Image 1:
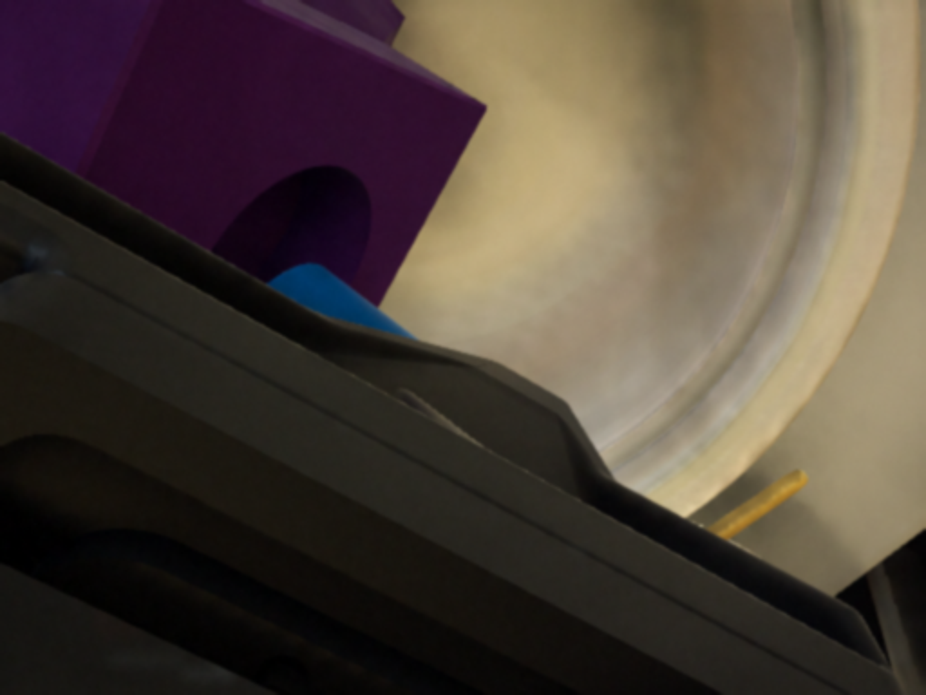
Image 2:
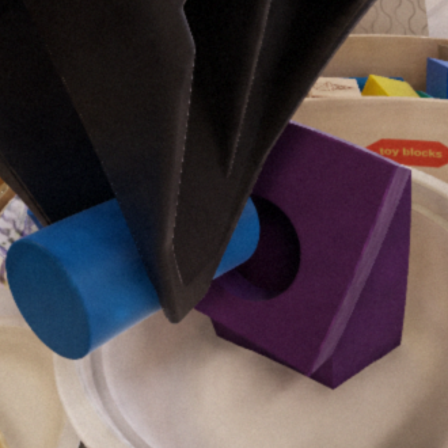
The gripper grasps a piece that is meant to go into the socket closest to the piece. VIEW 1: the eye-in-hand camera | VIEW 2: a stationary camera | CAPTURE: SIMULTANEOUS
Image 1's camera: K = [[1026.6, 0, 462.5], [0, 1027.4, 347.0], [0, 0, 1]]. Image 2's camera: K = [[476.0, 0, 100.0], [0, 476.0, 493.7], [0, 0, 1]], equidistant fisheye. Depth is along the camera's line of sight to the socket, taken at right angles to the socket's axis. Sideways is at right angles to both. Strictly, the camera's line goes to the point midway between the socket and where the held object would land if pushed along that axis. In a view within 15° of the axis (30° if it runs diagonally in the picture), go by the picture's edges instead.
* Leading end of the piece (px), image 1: (249, 355)
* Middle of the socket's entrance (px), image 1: (285, 273)
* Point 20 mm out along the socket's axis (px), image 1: (393, 356)
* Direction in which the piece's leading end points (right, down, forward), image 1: [-0.79, -0.60, 0.17]
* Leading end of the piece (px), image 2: (215, 218)
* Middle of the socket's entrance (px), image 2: (248, 248)
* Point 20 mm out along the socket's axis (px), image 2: (211, 259)
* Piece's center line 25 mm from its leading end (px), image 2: (154, 245)
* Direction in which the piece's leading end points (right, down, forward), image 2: [0.74, -0.60, 0.31]
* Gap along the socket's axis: 5.0 mm
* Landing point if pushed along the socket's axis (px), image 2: (224, 216)
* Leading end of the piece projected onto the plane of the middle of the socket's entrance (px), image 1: (224, 333)
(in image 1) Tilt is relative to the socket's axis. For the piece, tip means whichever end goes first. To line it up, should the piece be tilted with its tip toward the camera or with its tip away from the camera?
Tilt it 13° with its tip away from the camera.
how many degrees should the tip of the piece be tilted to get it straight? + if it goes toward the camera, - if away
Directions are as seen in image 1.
-13°
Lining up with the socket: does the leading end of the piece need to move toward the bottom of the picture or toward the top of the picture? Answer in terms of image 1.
Up
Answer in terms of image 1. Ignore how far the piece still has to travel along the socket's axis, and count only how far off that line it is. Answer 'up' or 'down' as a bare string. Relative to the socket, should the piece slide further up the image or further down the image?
up
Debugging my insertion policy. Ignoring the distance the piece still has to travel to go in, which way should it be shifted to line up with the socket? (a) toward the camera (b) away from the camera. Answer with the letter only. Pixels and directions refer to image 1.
b
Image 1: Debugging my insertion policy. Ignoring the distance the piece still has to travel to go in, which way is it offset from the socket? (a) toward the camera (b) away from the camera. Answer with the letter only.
a
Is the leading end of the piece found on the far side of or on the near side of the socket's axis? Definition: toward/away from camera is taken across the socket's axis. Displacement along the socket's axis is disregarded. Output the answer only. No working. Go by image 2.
Far side
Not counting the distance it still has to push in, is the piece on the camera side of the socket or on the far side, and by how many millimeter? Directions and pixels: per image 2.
On the far side, 4.2 mm.
